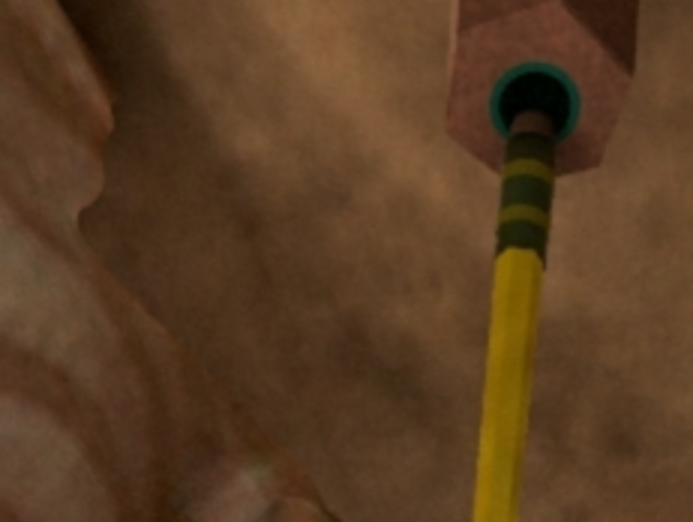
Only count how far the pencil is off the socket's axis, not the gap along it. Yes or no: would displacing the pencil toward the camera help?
Yes

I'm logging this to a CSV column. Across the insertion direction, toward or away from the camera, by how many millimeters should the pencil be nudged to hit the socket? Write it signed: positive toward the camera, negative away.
2

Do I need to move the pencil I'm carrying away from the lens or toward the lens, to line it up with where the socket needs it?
I need to move it toward the lens.

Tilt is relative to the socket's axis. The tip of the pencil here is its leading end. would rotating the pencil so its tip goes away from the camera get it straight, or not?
yes

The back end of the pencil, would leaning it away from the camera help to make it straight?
No

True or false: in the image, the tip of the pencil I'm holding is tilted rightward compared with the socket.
True
